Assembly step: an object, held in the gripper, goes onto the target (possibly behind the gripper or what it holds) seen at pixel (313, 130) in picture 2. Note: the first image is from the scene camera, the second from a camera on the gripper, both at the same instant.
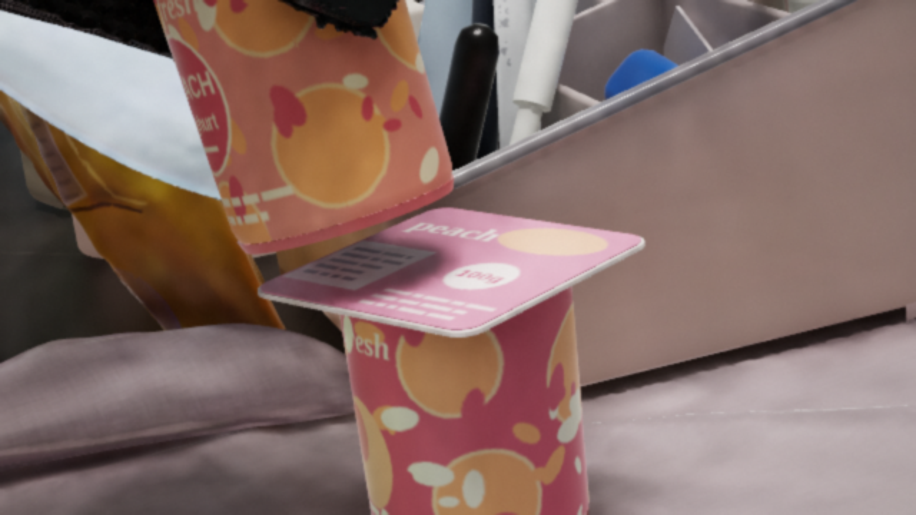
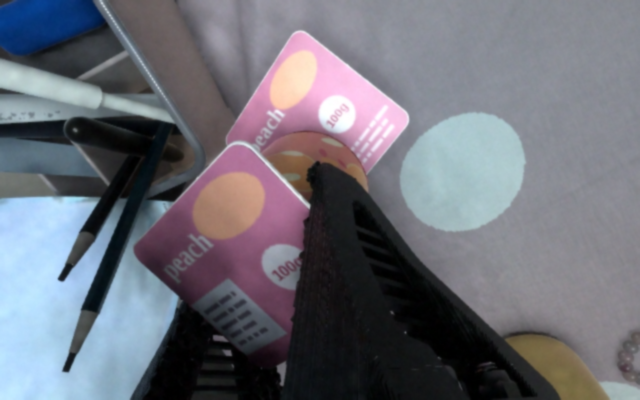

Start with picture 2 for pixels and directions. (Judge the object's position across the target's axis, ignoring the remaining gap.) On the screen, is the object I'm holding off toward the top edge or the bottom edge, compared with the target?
bottom

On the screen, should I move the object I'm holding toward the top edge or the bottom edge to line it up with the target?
top

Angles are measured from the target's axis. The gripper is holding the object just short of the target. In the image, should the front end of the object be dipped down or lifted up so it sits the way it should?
down

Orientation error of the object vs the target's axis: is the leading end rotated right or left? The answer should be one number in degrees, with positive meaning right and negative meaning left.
+8

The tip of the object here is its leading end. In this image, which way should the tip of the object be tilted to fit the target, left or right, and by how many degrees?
Left, 8 degrees

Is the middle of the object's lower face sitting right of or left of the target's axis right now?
right

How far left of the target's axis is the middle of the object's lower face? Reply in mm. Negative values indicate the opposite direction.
-1.9
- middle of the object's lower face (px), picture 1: (349, 219)
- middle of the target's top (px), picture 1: (451, 262)
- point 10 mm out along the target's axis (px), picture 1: (446, 218)
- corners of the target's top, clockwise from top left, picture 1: (246, 288), (440, 204), (655, 236), (465, 334)
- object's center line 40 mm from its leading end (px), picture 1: (293, 39)
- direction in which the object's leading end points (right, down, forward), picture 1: [0.29, 0.95, 0.15]
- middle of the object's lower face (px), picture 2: (313, 182)
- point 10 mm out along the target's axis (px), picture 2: (310, 133)
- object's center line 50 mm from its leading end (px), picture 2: (270, 248)
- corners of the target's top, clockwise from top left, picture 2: (298, 23), (415, 118), (326, 223), (220, 142)
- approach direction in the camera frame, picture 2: [0.13, -0.30, 0.94]
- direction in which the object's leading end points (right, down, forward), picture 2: [0.27, -0.47, 0.84]
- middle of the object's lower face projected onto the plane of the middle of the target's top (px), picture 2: (317, 175)
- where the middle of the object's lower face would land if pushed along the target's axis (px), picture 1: (356, 273)

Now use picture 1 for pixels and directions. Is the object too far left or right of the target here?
left
